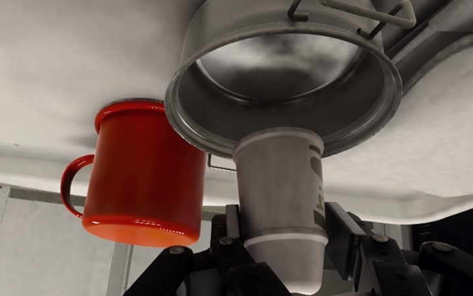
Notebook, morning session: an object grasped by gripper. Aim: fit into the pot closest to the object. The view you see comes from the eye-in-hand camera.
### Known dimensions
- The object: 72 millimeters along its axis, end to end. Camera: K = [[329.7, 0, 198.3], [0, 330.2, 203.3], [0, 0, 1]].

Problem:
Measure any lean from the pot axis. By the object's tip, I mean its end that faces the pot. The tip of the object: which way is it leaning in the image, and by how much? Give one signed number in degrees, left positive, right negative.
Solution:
5°
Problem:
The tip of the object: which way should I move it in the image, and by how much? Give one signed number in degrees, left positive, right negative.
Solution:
-5°
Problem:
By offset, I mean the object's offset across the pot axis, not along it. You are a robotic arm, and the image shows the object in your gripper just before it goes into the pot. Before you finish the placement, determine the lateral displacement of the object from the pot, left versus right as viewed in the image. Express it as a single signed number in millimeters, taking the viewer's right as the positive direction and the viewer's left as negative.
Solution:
+2 mm
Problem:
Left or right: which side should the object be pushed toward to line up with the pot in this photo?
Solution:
left
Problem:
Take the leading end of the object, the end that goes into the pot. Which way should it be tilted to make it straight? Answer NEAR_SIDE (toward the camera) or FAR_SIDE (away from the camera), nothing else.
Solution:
NEAR_SIDE
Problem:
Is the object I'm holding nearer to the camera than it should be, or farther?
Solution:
It's farther than it should be.
